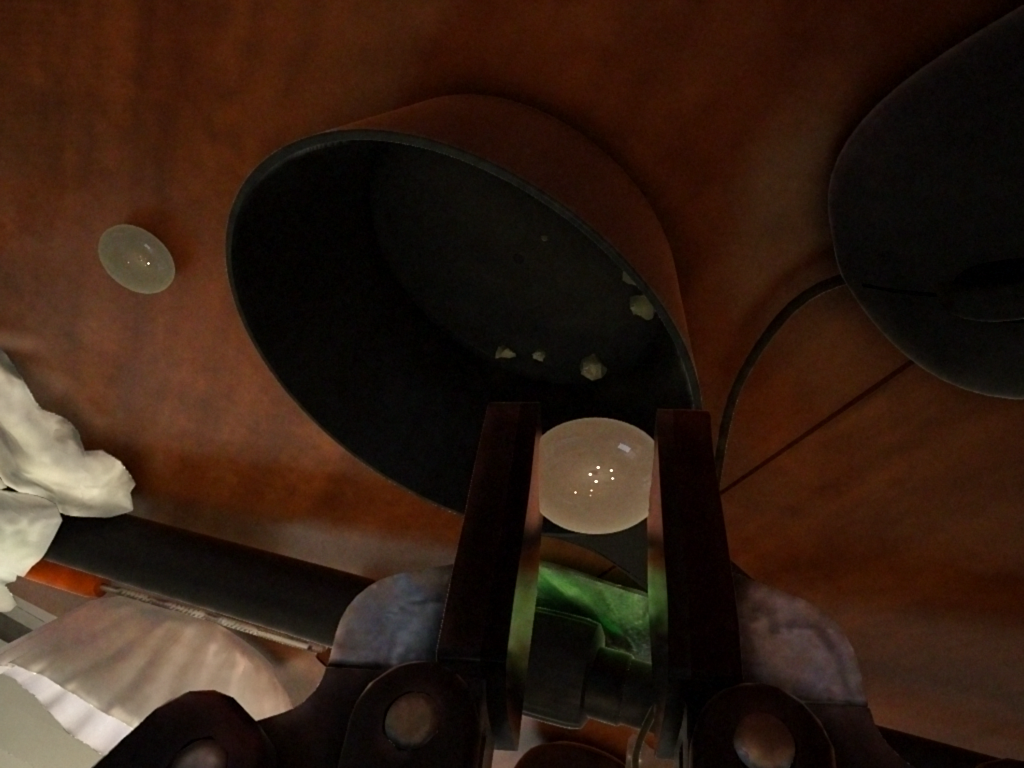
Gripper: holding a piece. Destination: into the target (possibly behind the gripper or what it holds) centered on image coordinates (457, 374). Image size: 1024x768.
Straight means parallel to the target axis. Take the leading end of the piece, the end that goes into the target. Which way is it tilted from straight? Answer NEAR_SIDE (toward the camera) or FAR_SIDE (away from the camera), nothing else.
FAR_SIDE

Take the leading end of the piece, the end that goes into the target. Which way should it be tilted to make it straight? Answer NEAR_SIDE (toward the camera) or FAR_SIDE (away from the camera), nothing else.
NEAR_SIDE

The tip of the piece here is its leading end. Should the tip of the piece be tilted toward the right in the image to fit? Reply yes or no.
yes

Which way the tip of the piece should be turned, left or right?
It should be turned to the right.

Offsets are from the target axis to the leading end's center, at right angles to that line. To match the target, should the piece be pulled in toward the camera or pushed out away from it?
Pushed out

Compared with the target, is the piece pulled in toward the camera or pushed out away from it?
Pulled in

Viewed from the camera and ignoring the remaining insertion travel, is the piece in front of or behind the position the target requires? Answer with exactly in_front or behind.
in_front

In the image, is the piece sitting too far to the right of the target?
Yes
